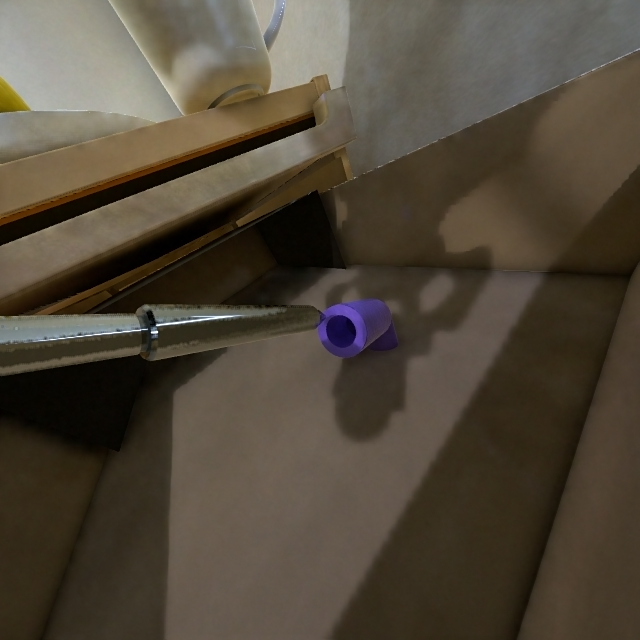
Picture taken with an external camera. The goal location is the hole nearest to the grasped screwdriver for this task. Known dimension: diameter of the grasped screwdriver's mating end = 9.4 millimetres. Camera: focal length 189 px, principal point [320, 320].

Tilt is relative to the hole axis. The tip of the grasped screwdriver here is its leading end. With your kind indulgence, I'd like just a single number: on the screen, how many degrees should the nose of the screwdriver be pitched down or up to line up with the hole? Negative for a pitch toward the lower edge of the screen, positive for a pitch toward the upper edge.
+5°

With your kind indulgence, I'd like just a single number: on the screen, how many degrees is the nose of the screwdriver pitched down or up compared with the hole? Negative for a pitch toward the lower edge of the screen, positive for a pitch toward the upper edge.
-5°

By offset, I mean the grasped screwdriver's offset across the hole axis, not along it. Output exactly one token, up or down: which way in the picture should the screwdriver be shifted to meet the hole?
down

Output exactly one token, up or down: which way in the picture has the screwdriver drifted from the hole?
up

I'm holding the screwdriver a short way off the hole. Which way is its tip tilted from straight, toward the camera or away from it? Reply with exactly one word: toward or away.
away

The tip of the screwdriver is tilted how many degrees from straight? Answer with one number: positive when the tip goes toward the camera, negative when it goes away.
-2°

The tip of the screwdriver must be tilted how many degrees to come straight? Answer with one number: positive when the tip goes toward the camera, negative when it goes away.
+2°
